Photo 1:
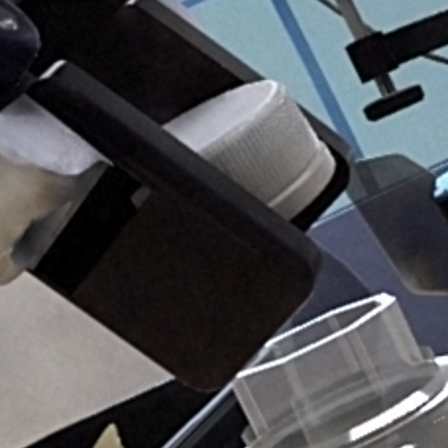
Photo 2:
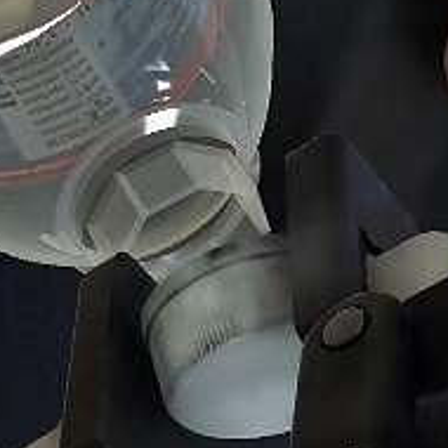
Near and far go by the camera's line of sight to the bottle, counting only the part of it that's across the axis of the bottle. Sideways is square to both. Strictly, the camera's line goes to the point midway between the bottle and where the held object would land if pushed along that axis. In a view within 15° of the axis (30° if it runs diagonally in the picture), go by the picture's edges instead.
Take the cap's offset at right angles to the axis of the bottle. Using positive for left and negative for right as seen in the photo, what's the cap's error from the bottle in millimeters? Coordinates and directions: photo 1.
+2.0 mm
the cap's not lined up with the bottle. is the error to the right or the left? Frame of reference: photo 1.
to the left
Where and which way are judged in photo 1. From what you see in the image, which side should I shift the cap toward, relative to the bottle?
The right
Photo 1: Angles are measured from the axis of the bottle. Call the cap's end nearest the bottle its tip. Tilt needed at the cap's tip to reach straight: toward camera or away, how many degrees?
Toward, 14.8°
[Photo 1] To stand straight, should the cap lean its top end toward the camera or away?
away
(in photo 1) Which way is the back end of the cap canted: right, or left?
It's canted left.
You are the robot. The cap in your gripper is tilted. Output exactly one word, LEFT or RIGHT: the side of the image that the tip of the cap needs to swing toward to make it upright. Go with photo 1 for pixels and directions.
LEFT
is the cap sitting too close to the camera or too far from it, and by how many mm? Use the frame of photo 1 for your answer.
too far from the camera, 4.8 mm
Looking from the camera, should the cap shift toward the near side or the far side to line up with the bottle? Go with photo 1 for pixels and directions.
Near side
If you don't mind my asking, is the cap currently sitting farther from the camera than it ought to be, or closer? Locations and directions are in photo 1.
farther
